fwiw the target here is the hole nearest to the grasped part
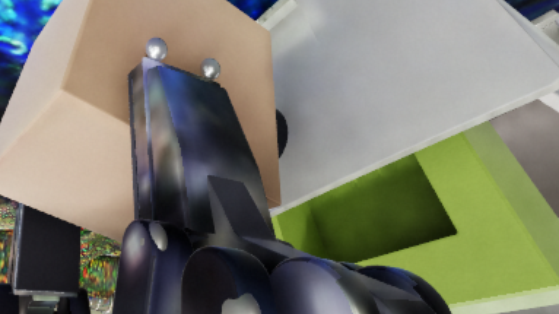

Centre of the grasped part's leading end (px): (202, 145)
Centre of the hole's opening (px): (333, 182)
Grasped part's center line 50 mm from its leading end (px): (69, 73)
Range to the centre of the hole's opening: 19.0 cm
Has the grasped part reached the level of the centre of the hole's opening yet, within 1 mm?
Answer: No
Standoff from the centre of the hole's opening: 71.1 mm
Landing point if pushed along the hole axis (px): (332, 182)
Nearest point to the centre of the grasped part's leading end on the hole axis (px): (203, 145)
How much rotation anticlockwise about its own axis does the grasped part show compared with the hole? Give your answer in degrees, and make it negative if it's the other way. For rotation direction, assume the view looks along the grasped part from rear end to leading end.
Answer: -6.4
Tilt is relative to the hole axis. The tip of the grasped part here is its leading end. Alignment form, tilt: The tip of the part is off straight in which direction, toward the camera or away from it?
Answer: The tip is off straight by 7.5° toward the camera.
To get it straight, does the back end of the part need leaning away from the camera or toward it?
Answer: Toward the camera
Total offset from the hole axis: 0.5 mm
